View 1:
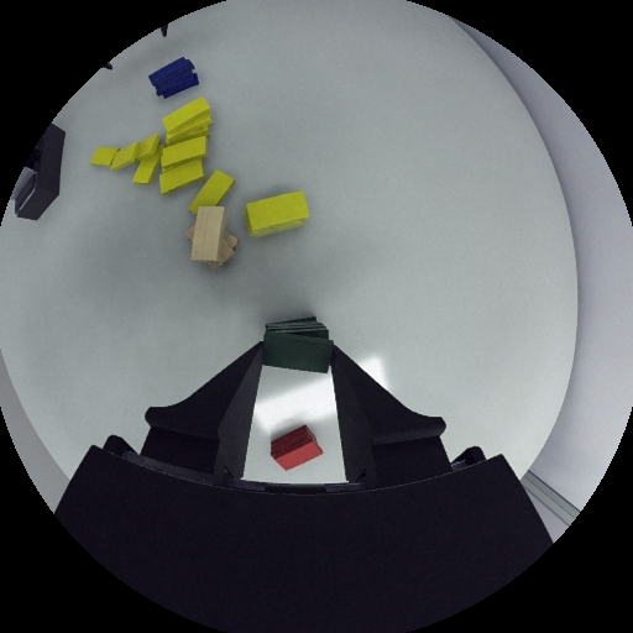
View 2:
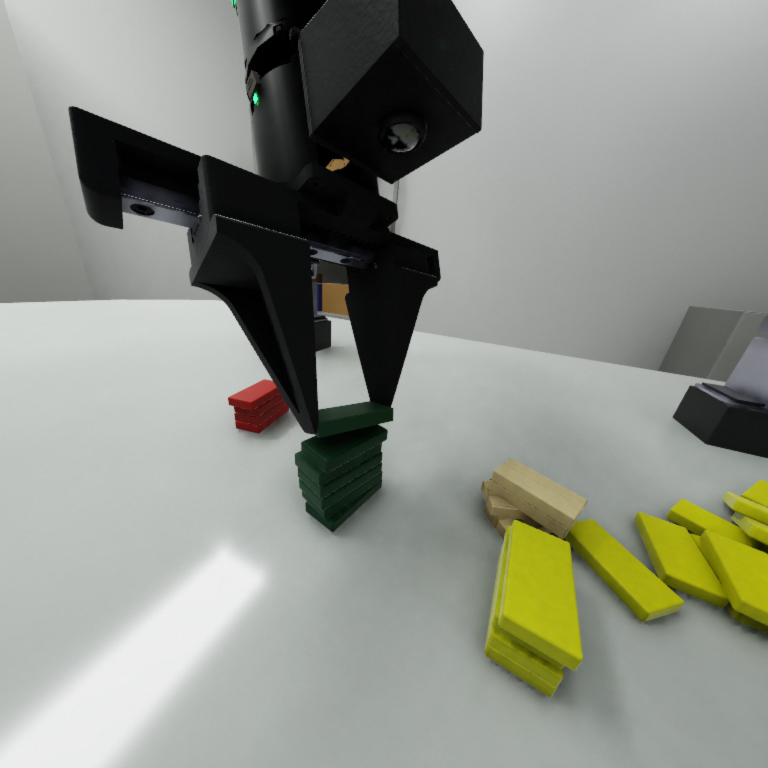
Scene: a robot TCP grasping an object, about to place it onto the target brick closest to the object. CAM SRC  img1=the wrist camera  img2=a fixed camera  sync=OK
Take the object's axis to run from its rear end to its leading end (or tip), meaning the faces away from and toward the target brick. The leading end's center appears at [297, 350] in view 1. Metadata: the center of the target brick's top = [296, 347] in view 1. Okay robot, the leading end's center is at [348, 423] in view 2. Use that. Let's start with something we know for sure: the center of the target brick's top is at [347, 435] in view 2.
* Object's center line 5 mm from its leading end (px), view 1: [297, 354]
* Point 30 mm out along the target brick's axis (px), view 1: [301, 363]
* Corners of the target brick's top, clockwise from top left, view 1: [263, 333], [328, 329], [328, 360], [266, 364]
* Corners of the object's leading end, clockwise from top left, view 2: [301, 425], [370, 412], [393, 420], [319, 438]
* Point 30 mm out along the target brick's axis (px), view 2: [349, 381]
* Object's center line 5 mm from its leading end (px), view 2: [348, 413]
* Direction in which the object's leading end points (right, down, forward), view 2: [0.00, 0.99, 0.16]
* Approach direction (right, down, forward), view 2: [-0.08, 0.92, 0.37]
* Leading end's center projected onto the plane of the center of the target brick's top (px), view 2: [348, 435]
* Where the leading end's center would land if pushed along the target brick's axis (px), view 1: [296, 346]

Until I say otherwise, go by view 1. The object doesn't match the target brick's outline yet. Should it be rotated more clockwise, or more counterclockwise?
It should be rotated more counterclockwise.

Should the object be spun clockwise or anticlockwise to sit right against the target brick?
anticlockwise

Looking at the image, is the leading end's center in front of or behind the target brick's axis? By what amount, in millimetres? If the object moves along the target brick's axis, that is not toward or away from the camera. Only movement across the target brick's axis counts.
In front, 0.6 mm

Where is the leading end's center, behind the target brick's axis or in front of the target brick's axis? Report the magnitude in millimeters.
In front, 0.6 mm

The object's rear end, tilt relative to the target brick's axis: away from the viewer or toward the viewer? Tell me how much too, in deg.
Away, 10 degrees

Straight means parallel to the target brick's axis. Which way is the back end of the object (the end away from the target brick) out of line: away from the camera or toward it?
Away from the camera

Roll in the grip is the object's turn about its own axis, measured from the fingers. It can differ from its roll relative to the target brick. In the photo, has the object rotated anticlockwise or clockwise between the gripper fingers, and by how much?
It has rotated 6° clockwise between the fingers.

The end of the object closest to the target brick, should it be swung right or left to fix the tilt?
It should be swung left.

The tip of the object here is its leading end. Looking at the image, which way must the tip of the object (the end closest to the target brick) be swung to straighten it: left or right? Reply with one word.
left

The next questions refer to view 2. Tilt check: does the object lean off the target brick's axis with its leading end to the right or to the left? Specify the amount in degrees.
Right, 3 degrees

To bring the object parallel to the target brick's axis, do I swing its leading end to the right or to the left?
Left
